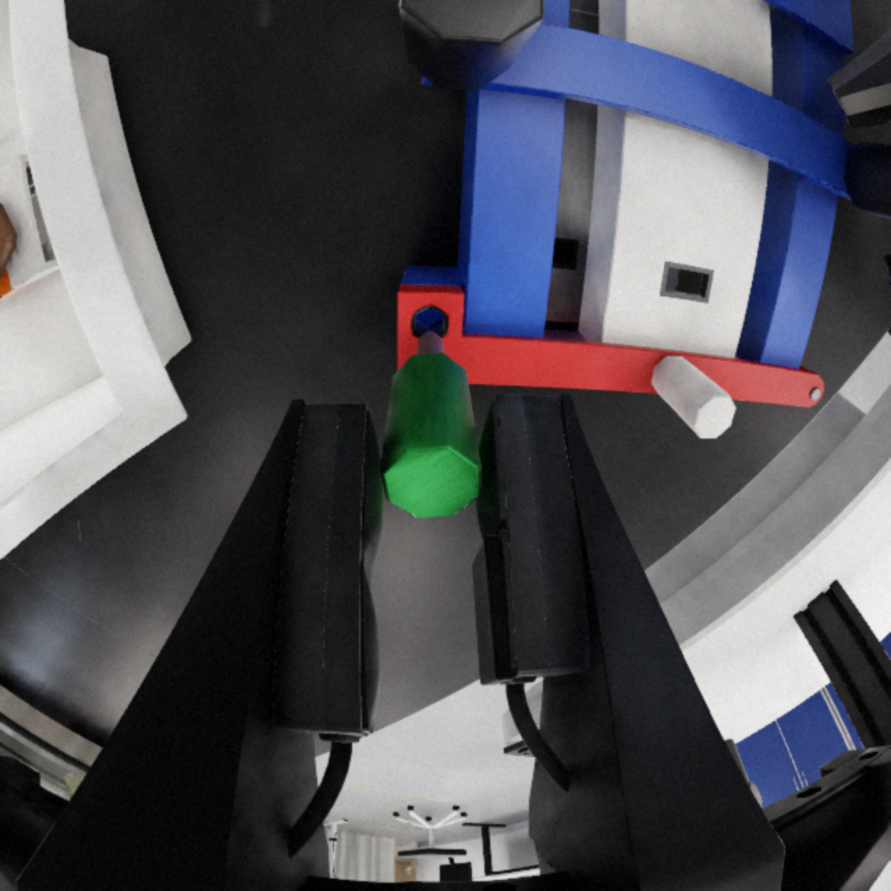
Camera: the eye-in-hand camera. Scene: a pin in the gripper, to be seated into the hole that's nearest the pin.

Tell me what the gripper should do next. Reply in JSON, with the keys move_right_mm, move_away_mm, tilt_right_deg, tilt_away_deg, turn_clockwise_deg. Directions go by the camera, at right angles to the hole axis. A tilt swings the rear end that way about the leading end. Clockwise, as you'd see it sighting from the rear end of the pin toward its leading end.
{"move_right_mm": 0.0, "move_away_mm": -2.1, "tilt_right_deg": 0, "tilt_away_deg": -5, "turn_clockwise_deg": 0}
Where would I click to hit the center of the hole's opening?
(429, 324)
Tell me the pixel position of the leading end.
(430, 336)
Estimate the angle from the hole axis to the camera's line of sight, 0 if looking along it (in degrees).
16 degrees
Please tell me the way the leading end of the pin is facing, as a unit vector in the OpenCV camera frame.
[-0.03, -0.60, 0.80]
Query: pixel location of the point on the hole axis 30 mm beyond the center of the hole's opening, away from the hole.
(430, 369)
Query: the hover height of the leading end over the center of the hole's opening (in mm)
3.1 mm
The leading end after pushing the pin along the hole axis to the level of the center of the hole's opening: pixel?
(430, 332)
